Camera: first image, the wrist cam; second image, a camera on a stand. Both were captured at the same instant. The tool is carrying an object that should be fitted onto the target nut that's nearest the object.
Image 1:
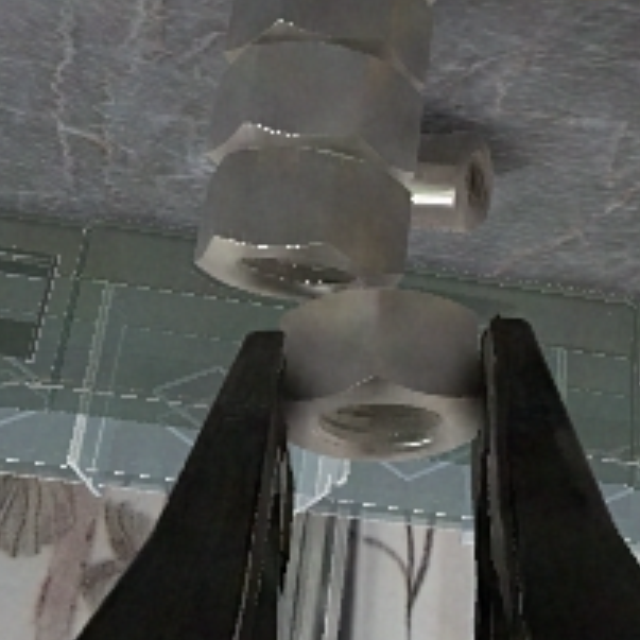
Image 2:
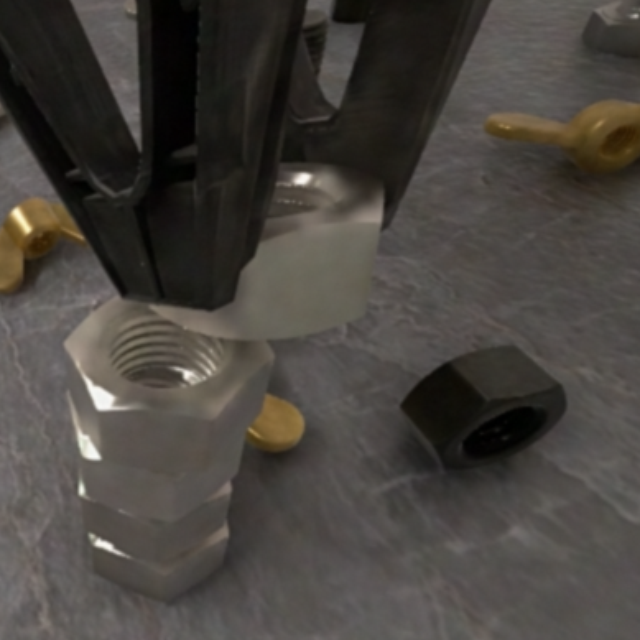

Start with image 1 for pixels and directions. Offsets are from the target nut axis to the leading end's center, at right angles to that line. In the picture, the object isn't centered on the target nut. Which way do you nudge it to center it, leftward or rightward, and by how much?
Leftward, 11.0 mm

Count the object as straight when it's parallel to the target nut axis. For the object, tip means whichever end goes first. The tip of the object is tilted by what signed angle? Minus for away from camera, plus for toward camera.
-12°

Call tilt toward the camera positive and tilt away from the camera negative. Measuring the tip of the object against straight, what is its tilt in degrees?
-12°

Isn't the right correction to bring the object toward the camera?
Yes

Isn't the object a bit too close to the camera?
No

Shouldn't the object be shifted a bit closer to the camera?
Yes

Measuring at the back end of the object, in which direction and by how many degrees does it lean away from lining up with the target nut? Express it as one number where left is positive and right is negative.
-6°

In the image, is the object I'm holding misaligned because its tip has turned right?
No

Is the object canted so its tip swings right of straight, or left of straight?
Left
